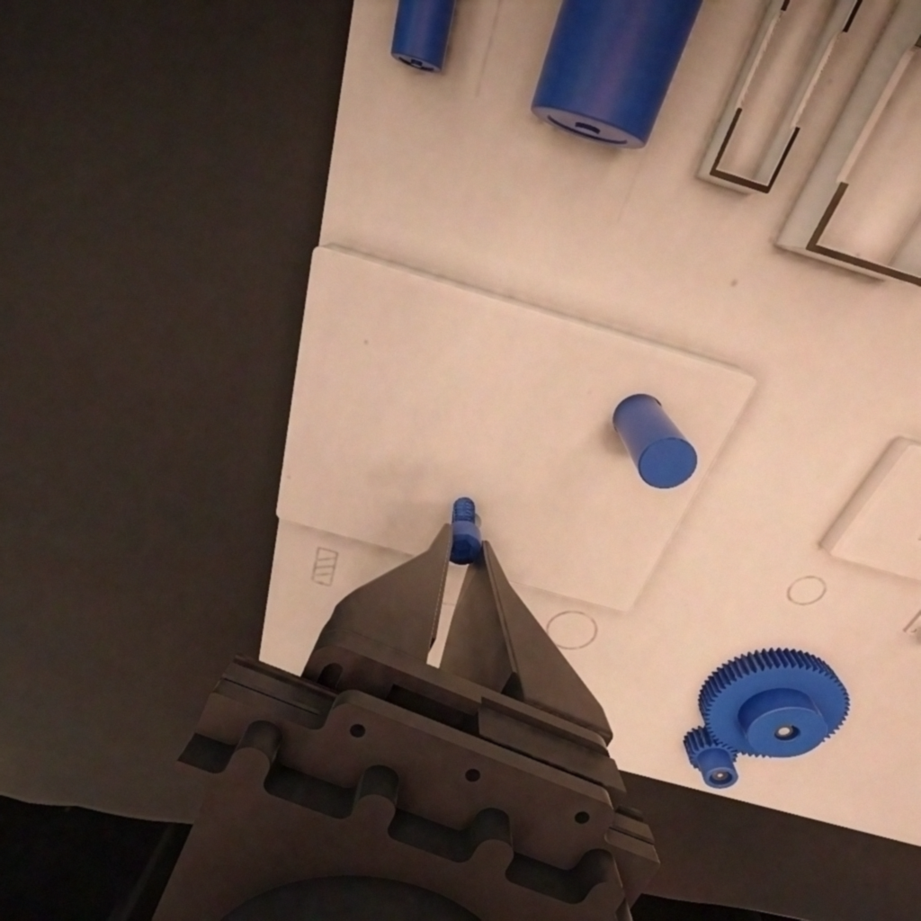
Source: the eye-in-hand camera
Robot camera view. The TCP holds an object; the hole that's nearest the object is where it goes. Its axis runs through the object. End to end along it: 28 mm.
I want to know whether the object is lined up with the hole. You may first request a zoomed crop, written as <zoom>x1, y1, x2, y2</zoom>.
<zoom>410, 460, 520, 570</zoom>
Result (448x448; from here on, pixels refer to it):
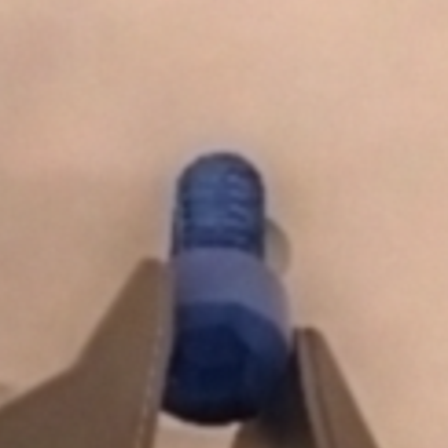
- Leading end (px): [221, 190]
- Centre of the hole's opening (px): [243, 253]
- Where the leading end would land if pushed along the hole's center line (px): [222, 179]

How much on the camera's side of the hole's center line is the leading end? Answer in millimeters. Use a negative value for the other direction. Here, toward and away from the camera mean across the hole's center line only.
8.0

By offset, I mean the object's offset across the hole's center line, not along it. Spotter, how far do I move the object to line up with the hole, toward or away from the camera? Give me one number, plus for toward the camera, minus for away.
-8.0 mm

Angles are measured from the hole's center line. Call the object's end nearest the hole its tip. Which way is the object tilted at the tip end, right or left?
Left

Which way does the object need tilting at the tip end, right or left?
Right

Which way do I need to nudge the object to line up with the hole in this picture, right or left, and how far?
Right, 2.8 mm

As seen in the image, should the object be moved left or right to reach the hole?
Right
